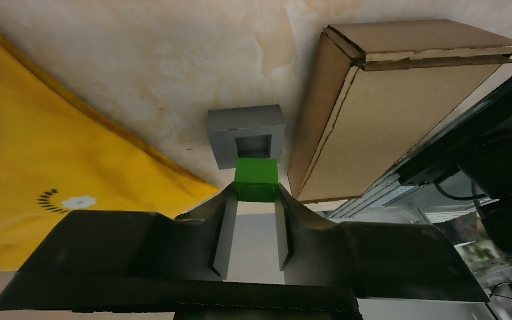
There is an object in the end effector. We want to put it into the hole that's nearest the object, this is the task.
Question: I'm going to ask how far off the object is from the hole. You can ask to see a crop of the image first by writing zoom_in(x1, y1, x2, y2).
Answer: zoom_in(170, 110, 290, 230)
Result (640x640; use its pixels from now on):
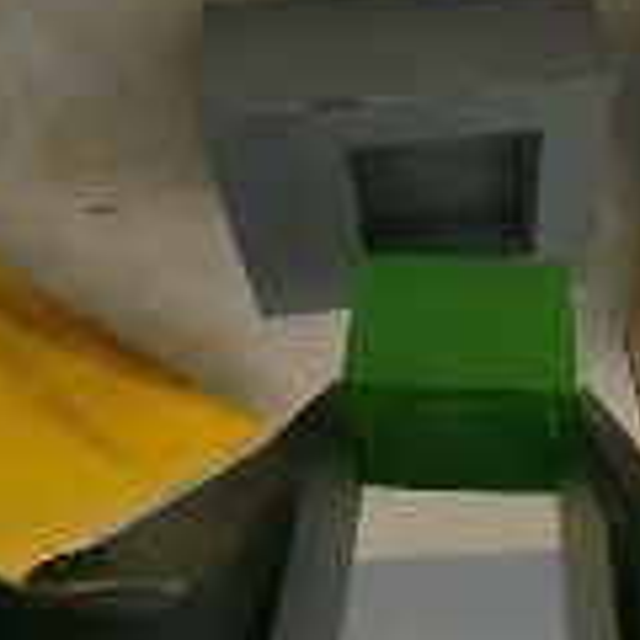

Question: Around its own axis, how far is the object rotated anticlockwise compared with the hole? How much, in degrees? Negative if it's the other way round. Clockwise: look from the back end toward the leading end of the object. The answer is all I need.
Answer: -2

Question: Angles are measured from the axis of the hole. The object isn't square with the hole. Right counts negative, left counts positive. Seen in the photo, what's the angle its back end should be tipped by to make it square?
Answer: -8°

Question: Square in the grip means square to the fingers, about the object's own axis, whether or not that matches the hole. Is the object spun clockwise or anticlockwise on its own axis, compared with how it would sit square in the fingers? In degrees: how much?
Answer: Clockwise, 2°

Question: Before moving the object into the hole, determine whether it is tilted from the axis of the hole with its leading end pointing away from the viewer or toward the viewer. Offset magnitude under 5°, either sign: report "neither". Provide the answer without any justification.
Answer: neither

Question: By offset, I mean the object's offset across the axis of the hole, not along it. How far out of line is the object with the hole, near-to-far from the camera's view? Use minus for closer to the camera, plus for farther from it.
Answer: -2.6 mm

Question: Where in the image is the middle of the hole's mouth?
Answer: [445, 207]

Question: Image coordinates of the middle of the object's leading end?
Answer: [462, 319]

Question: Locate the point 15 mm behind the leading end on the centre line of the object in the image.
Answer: [459, 400]

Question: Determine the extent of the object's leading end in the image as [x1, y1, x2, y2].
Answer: [357, 252, 572, 375]

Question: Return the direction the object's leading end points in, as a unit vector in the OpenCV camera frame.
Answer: [0.04, -0.78, 0.62]

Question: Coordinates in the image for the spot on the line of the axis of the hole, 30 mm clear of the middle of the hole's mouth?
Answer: [464, 345]

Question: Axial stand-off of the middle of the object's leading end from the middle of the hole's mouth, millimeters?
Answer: 26.6 mm

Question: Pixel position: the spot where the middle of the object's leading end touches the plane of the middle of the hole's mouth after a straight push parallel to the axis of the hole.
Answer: [445, 197]
